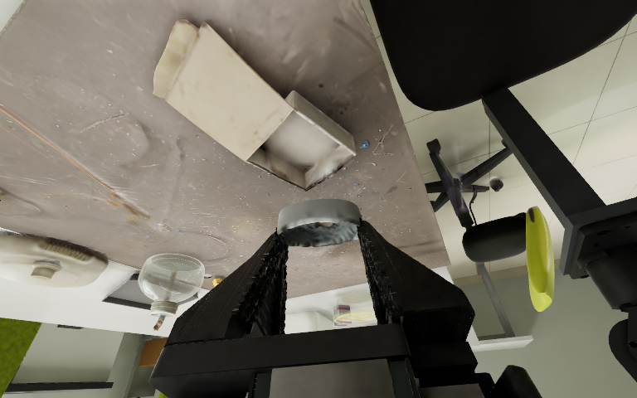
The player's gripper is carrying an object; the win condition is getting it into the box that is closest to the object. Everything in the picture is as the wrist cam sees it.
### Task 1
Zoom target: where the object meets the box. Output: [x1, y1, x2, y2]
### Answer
[200, 10, 460, 270]
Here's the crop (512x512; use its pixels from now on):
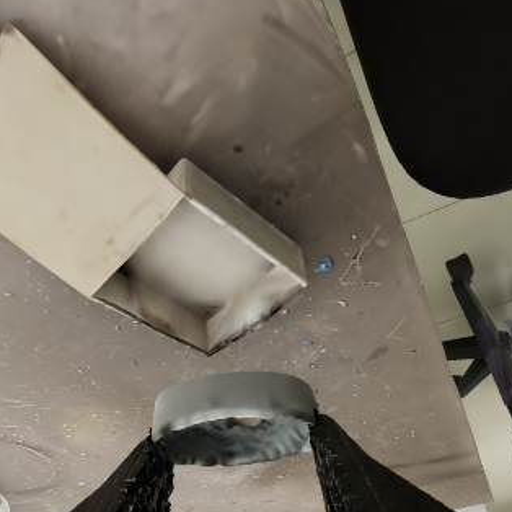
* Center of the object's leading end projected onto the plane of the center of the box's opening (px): [230, 305]
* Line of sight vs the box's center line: 45.4°
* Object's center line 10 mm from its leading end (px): [239, 433]
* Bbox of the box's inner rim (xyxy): [89, 197, 305, 355]
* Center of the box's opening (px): [197, 289]

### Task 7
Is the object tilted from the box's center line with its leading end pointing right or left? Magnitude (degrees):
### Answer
2.2° left

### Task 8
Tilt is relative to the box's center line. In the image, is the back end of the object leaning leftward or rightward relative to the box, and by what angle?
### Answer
Rightward, 2.2°
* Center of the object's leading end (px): [236, 401]
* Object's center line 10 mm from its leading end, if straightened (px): [238, 431]

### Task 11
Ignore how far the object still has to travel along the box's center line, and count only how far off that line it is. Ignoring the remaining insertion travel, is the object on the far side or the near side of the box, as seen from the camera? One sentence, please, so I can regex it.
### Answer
It is on the far side.

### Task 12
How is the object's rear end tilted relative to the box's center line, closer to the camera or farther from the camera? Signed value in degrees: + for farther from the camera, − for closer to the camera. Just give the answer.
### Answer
11.7

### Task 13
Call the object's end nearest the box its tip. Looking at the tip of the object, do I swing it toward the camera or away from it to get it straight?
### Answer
Away
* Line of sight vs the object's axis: 69.7°
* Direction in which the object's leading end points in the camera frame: [-0.09, -0.91, 0.40]
